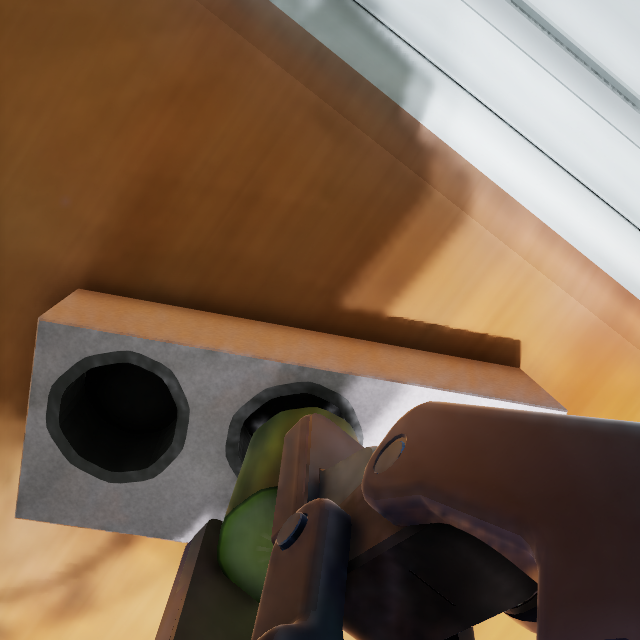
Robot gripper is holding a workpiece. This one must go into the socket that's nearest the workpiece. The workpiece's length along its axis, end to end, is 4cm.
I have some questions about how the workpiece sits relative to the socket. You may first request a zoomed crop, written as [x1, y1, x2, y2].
[200, 380, 410, 590]
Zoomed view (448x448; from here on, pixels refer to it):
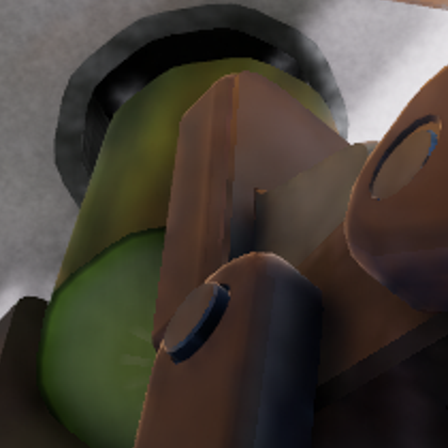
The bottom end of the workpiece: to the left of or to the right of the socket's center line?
Right
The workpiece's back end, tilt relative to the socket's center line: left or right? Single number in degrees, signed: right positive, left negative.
-5.7
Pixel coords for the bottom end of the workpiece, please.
(225, 174)
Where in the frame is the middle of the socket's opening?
(204, 142)
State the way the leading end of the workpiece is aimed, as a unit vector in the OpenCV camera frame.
[0.03, -0.22, 0.98]
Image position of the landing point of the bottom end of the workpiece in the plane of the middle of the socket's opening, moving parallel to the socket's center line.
(221, 141)
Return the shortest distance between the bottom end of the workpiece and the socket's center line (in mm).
1.9 mm
